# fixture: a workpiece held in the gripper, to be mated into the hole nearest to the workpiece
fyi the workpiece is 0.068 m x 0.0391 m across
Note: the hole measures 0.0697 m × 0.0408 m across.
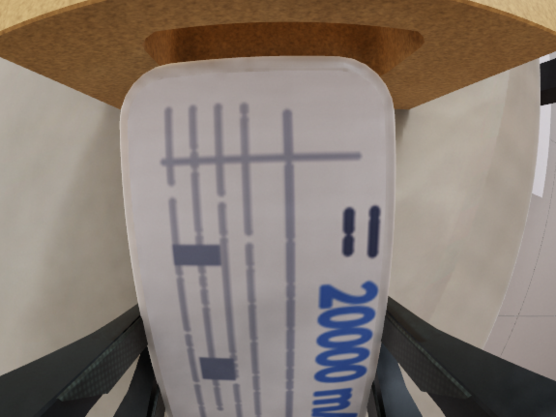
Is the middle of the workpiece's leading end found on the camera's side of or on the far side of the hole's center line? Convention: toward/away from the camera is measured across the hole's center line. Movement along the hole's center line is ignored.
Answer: far side

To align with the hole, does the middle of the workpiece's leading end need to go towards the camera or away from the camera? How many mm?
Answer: towards, 2.4 mm

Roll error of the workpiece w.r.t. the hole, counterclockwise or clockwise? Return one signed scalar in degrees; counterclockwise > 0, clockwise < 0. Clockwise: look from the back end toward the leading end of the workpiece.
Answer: 2

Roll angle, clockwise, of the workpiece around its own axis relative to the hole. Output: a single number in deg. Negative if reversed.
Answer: -2

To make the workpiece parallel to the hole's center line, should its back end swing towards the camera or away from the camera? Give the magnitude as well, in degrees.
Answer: towards, 4°

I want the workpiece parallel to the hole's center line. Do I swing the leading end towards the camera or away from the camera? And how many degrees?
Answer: away, 4°

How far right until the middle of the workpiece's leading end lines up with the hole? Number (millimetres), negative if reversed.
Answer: 8.2

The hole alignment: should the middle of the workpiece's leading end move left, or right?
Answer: right

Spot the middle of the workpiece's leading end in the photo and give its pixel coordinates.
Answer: (255,69)

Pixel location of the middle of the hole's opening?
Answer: (284,56)

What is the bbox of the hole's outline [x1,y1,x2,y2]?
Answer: [130, 34, 437, 84]

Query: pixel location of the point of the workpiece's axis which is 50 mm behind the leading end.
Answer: (261,247)

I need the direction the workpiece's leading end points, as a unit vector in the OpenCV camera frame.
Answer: [-0.03, -0.99, -0.11]

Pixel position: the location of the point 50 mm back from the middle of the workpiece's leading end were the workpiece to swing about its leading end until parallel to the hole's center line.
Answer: (262,251)

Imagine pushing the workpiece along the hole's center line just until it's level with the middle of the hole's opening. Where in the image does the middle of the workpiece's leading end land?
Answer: (255,60)

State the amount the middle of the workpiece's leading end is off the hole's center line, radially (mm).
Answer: 8.5 mm
